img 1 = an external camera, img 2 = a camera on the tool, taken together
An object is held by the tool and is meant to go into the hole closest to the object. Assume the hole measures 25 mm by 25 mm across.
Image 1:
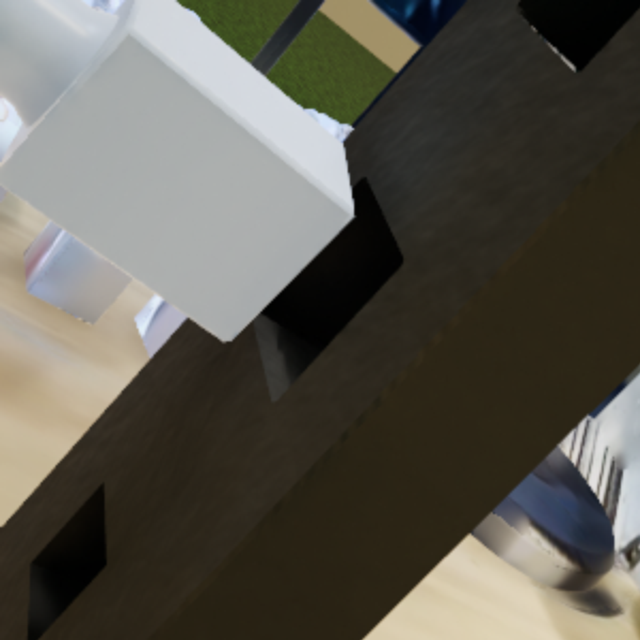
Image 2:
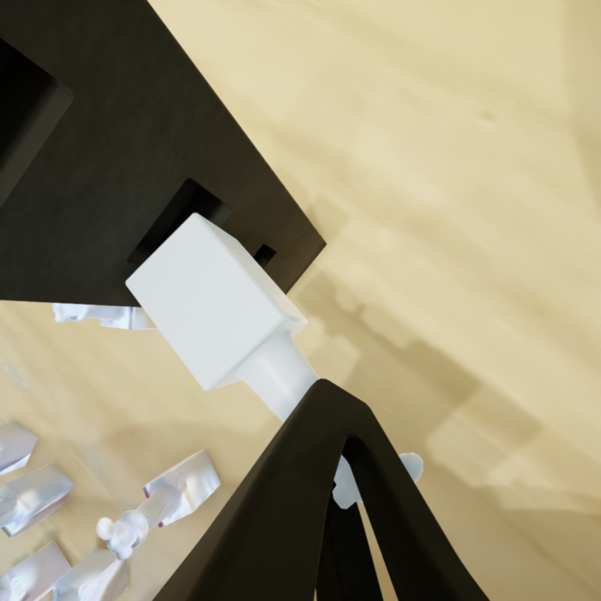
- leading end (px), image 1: (290, 241)
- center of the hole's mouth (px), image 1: (320, 284)
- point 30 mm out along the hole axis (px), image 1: (121, 153)
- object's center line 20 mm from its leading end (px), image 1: (163, 143)
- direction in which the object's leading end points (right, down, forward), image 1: [0.67, 0.56, 0.48]
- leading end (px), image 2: (185, 257)
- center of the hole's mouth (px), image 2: (185, 232)
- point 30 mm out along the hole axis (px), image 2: (266, 304)
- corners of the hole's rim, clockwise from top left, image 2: (188, 176), (233, 209), (184, 274), (125, 261)
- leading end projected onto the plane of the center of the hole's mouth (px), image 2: (173, 246)
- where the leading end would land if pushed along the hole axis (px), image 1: (319, 261)
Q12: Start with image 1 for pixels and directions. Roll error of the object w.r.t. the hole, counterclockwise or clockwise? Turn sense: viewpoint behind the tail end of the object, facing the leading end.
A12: clockwise
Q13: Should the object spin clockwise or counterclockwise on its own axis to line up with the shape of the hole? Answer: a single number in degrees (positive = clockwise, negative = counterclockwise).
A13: -2
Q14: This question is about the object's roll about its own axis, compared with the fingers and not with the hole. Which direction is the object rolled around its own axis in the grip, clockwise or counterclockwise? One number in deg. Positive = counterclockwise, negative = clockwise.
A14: -22
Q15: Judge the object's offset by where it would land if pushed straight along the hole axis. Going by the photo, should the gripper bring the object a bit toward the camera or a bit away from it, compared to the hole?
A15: A bit toward the camera, 4.3 mm.
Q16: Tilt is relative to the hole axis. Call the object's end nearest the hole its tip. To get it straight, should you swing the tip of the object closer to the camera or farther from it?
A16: farther
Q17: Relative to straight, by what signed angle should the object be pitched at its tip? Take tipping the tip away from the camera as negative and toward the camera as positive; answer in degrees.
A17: -6°
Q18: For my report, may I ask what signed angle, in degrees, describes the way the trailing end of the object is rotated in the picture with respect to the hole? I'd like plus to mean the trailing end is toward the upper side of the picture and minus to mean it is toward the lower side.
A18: +4°
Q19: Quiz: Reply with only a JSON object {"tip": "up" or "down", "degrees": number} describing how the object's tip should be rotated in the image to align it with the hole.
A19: {"tip": "up", "degrees": 4}
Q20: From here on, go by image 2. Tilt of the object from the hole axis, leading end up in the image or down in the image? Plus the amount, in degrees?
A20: 8° up
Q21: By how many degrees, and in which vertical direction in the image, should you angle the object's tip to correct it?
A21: 8° down
